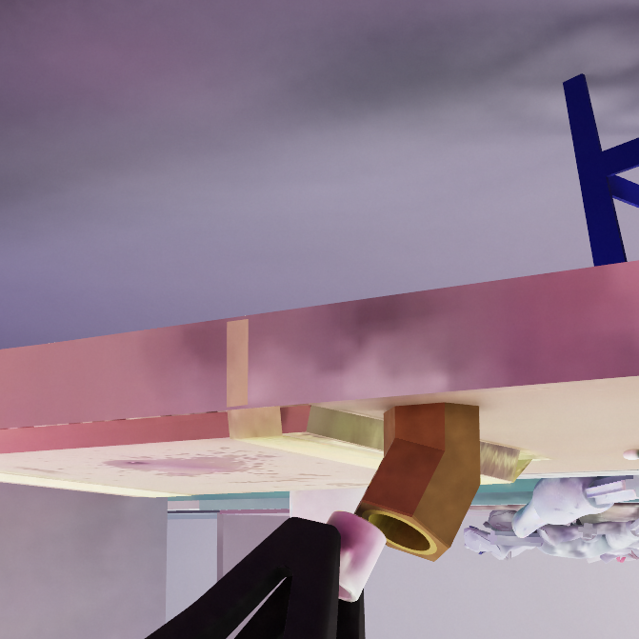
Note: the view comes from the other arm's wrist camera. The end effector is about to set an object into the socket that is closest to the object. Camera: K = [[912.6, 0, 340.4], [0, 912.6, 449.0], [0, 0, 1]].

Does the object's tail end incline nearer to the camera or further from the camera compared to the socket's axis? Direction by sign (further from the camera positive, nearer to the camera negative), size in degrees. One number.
1
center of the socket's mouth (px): (399, 532)
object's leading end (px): (359, 526)
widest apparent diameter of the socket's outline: 68 px
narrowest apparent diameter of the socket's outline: 23 px
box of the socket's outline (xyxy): [368, 513, 430, 551]
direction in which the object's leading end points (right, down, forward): [0.46, -0.81, 0.37]
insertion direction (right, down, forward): [0.45, -0.81, 0.38]
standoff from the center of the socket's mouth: 3 mm
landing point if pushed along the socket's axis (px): (365, 516)
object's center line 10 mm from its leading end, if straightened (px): (342, 559)
